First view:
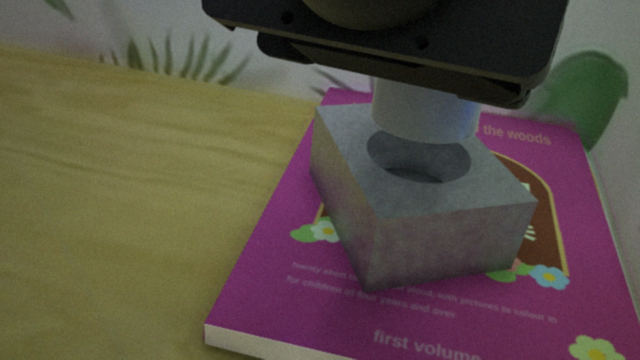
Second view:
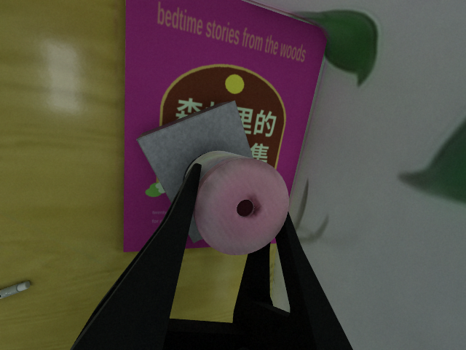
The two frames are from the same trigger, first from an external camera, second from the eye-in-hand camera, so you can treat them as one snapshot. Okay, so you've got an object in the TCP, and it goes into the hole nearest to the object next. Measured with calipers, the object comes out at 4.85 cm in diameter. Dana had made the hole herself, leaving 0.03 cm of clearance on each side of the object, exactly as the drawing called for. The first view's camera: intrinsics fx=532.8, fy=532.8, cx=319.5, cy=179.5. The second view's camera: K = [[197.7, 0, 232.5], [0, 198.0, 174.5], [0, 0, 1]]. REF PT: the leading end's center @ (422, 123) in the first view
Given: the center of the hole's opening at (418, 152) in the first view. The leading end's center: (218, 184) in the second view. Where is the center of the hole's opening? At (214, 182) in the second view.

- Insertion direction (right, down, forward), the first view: [-0.09, 0.81, 0.58]
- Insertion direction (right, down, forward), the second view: [-0.32, -0.29, 0.90]
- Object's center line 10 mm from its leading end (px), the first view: (426, 102)
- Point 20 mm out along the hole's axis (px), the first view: (427, 114)
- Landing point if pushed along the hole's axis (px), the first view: (416, 148)

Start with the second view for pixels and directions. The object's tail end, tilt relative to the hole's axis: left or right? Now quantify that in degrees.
Left, 0.8°

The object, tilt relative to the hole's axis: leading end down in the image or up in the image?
Down

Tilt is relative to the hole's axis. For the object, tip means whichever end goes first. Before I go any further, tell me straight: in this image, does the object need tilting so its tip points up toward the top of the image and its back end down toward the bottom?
Yes
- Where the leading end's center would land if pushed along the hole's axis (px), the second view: (213, 178)

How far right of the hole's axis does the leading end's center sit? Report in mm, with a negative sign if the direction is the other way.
-0.7
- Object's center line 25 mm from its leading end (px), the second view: (227, 192)
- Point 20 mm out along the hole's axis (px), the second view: (221, 191)

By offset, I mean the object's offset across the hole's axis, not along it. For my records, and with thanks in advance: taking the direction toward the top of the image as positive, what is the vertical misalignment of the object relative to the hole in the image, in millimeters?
+3.2 mm
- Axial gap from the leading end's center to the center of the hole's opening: 13.9 mm
